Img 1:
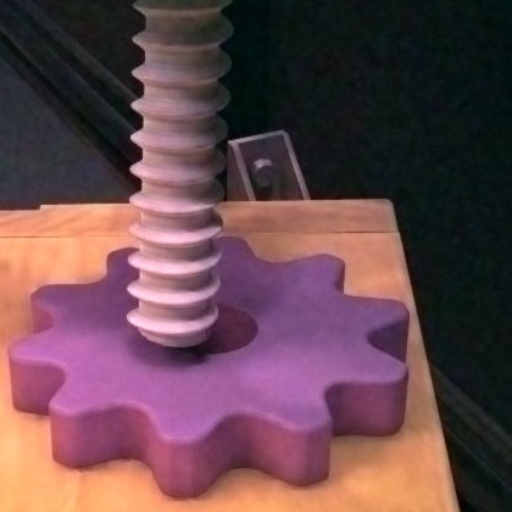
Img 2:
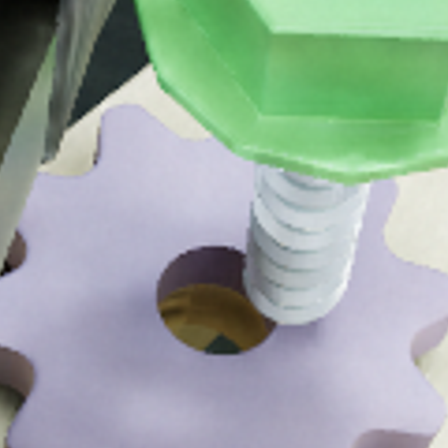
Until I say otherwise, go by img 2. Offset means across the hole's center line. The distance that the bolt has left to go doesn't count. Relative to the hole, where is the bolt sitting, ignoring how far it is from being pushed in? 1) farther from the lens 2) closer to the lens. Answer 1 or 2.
1
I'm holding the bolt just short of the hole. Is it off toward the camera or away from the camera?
It's off away from the camera.
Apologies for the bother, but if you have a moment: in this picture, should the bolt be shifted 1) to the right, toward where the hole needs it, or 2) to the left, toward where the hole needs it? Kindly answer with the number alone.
2
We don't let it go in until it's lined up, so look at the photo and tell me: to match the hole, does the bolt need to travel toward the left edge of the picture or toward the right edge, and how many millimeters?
Toward the left edge, 7.0 mm
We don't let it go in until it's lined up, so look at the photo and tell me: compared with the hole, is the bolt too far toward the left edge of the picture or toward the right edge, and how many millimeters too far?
Toward the right edge, 7.0 mm
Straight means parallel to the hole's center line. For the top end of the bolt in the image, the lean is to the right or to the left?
left
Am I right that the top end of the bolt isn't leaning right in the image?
Yes
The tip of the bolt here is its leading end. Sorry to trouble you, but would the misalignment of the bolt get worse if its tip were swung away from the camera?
Yes
